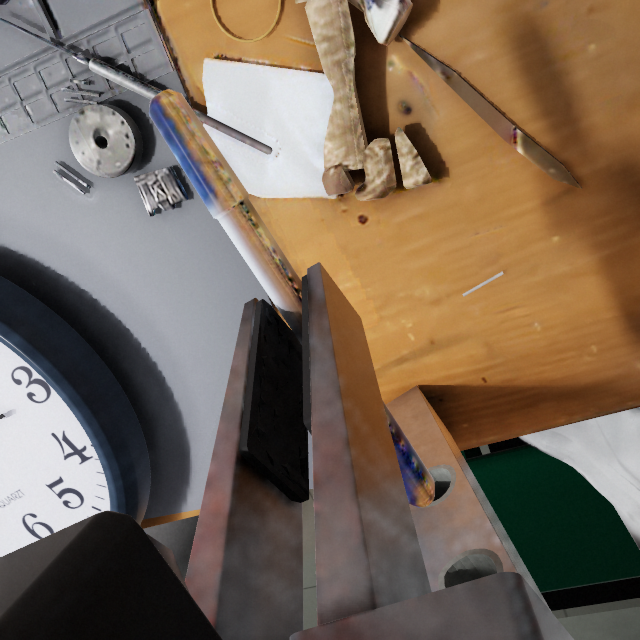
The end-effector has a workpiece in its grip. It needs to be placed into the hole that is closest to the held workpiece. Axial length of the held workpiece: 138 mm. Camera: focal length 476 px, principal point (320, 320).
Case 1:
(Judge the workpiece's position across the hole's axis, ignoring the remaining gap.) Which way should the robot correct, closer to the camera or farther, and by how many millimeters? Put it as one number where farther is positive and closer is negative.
-11.6 mm
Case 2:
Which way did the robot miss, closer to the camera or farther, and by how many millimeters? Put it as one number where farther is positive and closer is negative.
+11.6 mm
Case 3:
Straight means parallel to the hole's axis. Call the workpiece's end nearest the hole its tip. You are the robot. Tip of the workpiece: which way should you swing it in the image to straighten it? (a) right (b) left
a
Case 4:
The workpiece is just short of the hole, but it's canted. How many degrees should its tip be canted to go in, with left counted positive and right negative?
-3°
